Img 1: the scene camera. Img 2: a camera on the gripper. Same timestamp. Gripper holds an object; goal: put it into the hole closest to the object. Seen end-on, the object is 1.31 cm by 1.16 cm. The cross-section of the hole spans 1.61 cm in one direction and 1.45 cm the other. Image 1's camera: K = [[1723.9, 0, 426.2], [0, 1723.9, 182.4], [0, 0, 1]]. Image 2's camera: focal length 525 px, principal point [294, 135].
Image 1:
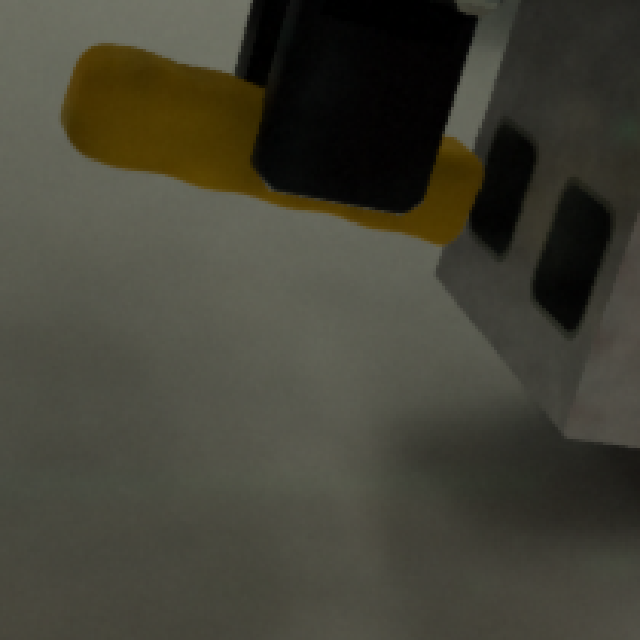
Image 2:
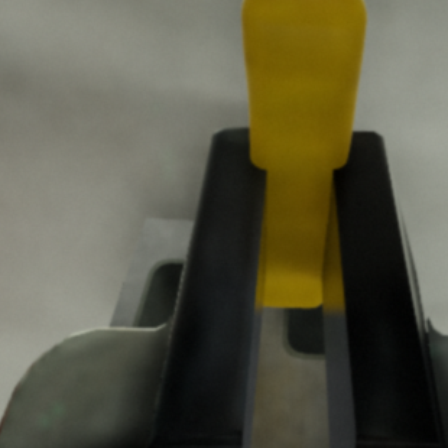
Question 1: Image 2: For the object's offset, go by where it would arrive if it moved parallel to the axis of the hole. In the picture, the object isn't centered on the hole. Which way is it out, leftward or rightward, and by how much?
Leftward, 7.4 mm

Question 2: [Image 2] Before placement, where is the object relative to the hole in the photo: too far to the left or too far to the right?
It's too far to the left.

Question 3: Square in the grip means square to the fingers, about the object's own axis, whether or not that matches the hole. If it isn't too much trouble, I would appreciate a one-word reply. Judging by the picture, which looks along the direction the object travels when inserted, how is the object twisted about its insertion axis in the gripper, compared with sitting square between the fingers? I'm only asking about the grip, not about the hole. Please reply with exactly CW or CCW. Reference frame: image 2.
CW

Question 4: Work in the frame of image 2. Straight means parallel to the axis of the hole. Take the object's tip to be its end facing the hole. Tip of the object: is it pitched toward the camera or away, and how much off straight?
Away, 4.0°

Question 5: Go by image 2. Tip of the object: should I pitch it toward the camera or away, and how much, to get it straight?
Toward, 4.0°
